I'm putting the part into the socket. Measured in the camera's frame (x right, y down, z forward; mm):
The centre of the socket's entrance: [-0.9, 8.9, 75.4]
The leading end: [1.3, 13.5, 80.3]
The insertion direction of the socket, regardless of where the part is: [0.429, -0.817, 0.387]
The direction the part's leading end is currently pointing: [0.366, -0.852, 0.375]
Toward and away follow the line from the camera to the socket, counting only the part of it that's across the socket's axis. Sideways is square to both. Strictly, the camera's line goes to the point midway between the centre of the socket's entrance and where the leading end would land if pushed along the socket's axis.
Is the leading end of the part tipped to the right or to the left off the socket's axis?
left

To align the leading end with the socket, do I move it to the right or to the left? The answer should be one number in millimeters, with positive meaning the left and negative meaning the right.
3.7

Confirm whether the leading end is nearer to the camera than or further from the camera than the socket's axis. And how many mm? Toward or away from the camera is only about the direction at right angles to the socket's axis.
5.9 mm further

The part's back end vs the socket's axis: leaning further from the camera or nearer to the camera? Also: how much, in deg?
1° further
